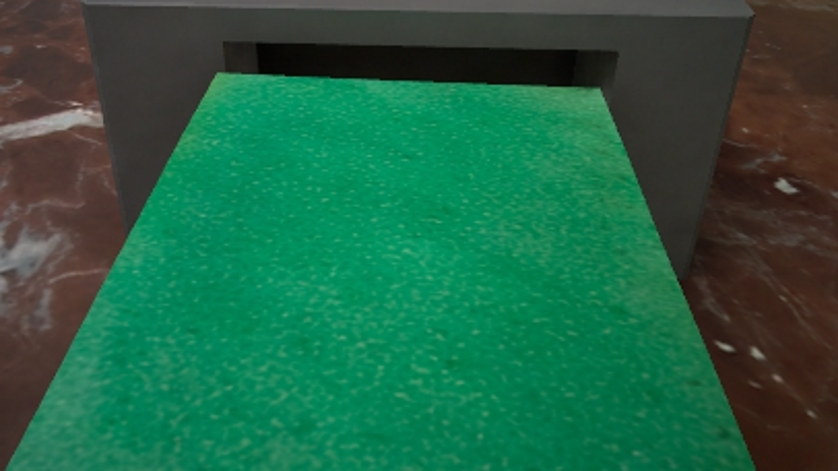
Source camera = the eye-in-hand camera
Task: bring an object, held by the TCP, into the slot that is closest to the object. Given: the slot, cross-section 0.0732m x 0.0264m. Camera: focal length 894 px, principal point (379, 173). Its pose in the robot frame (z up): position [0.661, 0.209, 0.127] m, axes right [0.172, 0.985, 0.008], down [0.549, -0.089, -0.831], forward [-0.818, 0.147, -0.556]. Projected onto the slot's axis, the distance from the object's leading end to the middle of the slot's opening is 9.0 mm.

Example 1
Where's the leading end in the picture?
(405, 132)

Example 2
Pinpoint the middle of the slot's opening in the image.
(417, 108)

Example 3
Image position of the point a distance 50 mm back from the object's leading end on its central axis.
(397, 298)

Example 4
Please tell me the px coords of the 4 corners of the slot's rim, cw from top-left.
(222, 41), (619, 49), (598, 169), (234, 161)

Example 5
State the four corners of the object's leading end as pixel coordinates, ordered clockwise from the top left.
(217, 72), (600, 86), (584, 190), (225, 175)

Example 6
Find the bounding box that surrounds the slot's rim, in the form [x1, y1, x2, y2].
[222, 41, 619, 169]

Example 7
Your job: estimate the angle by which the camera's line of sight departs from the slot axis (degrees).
29.6 degrees

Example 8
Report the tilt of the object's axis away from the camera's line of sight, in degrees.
26.7 degrees

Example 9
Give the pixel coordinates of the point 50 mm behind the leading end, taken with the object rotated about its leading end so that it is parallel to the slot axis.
(404, 320)

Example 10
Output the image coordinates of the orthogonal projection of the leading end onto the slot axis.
(418, 132)

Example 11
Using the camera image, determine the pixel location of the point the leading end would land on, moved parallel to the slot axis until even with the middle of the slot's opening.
(405, 108)

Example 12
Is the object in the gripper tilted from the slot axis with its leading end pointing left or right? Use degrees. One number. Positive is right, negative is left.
+1.0

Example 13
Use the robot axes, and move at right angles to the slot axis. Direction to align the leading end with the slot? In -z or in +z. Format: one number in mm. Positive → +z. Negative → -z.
0

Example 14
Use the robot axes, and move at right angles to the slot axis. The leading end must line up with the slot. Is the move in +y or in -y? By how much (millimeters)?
+y, 2 mm

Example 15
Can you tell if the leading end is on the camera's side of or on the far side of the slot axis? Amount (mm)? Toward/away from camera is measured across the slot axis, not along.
0 mm

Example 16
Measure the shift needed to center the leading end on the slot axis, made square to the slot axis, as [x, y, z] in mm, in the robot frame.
[0.5, 2.3, 0.1]

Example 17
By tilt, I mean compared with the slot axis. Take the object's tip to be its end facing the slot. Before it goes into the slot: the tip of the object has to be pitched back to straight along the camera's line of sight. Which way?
Toward the lens

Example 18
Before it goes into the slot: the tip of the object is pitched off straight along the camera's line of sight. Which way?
Away from the lens

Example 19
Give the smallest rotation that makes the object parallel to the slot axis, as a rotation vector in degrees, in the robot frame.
[1, 4, 1]

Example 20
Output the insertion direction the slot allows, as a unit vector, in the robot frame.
[-0.98, 0.20, 0.00]
